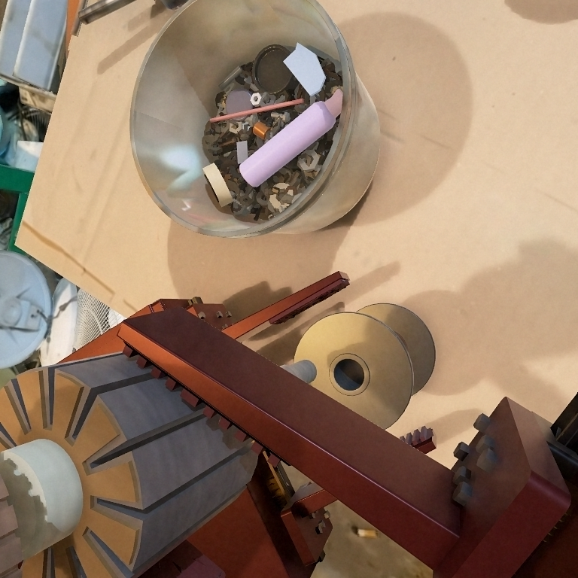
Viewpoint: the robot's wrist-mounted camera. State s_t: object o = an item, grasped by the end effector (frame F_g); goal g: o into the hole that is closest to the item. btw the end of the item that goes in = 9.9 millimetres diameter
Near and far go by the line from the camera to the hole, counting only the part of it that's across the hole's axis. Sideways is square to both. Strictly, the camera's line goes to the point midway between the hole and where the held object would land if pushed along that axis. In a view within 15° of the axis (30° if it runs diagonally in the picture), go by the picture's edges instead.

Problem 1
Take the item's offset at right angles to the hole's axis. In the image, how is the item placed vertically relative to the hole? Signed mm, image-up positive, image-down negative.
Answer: +10.1 mm
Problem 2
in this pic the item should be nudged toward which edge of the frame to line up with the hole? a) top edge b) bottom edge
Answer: b
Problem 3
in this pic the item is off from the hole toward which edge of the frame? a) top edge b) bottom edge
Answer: a
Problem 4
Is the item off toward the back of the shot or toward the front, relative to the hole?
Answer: Toward the back
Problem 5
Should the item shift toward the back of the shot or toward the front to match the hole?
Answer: Toward the front
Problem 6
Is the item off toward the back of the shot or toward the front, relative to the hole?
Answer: Toward the back
